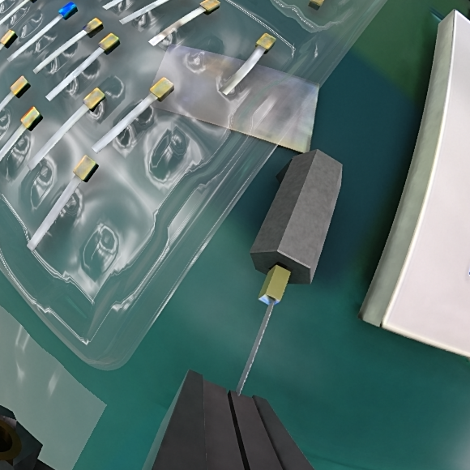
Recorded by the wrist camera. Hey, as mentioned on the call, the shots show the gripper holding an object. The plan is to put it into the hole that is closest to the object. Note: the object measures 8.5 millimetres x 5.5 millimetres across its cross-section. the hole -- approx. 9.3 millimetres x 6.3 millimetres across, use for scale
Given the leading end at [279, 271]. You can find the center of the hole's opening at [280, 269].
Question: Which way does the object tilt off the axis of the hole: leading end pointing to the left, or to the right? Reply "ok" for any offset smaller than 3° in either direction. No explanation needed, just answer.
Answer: ok
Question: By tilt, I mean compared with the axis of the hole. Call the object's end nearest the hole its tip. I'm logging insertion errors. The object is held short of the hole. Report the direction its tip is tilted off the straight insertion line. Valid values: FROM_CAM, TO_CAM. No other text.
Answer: FROM_CAM
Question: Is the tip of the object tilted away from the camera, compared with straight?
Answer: Yes
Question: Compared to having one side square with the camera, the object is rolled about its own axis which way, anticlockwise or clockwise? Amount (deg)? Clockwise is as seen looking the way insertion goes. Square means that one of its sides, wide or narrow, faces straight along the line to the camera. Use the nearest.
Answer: 14° clockwise
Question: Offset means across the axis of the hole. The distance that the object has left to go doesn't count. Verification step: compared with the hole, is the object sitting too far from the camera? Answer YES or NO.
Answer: NO
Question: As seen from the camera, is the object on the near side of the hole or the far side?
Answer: near
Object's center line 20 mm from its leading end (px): [259, 324]
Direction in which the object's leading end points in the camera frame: [0.34, -0.73, 0.60]
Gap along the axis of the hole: 0.21 cm
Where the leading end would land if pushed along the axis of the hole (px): [281, 266]
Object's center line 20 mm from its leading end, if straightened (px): [258, 324]
